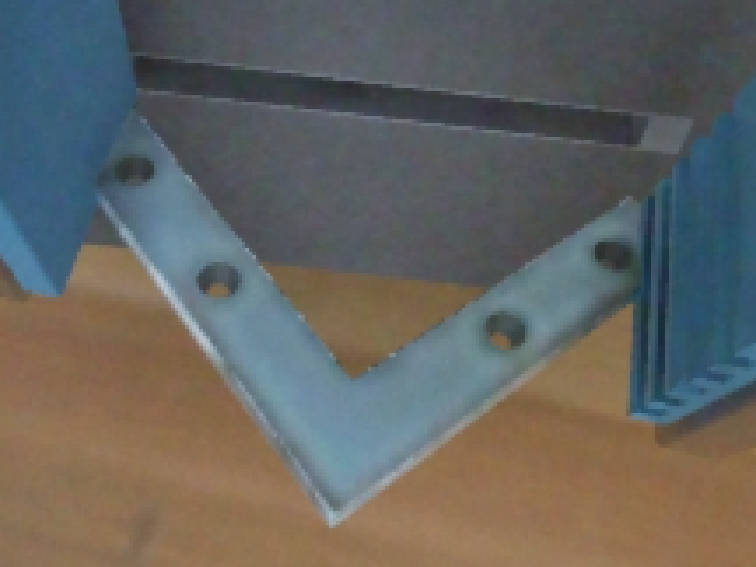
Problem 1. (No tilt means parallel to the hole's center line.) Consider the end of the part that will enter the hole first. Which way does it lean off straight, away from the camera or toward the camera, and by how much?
Toward the camera, 3°
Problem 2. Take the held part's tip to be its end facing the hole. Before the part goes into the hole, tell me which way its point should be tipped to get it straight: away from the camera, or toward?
Away
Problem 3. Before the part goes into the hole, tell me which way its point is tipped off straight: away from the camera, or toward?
Toward
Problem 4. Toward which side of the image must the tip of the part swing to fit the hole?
Left
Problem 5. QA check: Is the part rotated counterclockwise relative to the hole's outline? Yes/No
No
